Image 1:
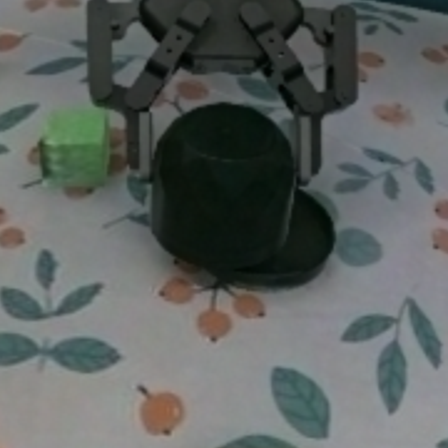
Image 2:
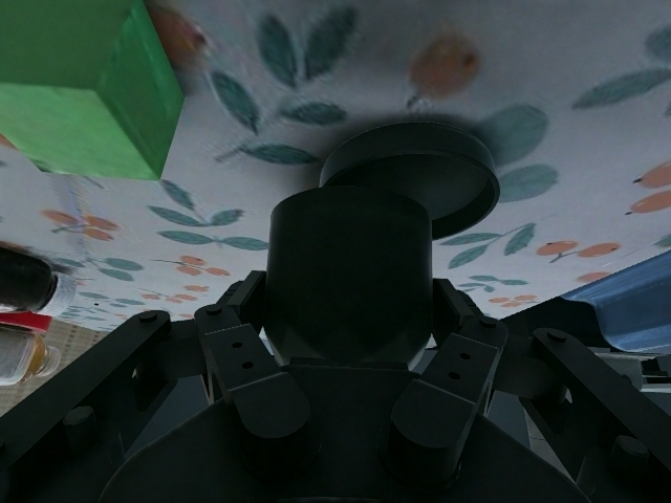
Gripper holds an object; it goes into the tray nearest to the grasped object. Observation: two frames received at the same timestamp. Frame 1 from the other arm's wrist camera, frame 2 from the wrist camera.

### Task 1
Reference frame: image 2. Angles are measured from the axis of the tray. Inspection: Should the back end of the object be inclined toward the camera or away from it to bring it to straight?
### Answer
The back end should be inclined 2° toward the camera.
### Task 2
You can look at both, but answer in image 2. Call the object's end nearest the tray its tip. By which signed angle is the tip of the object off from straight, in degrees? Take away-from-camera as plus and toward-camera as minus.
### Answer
-2°
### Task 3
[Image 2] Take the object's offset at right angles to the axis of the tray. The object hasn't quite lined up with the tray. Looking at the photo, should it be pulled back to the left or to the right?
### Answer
It should be pulled back to the right.
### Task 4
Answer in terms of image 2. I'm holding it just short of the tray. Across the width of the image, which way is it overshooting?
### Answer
To the left.
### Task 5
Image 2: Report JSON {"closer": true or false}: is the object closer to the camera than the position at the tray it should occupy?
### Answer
{"closer": false}
